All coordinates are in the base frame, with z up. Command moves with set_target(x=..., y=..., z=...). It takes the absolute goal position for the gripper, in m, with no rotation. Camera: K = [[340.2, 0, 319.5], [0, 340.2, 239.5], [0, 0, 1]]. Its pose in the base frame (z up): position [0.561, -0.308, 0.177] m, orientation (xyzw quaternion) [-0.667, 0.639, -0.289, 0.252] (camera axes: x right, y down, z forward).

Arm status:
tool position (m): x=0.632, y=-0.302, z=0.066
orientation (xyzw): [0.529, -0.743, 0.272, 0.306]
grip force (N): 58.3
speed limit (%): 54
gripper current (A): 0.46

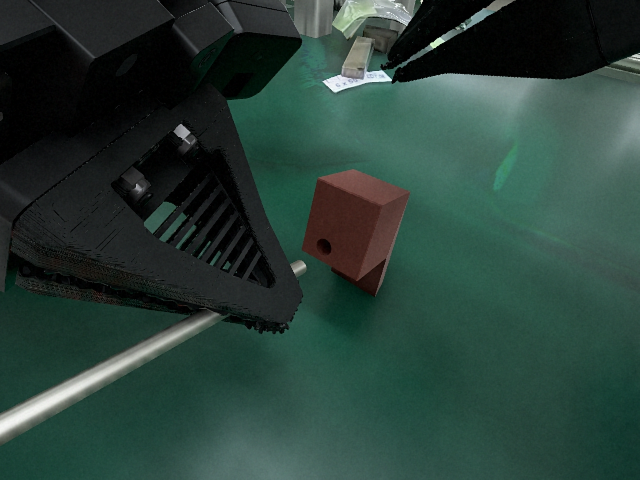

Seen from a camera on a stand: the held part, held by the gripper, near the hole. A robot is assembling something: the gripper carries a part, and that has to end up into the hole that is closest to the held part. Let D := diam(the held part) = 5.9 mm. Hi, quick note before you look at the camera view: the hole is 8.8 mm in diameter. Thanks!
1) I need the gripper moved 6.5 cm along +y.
set_target(x=0.632, y=-0.237, z=0.066)
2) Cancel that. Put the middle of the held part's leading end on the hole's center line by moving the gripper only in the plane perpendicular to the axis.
set_target(x=0.635, y=-0.296, z=0.062)
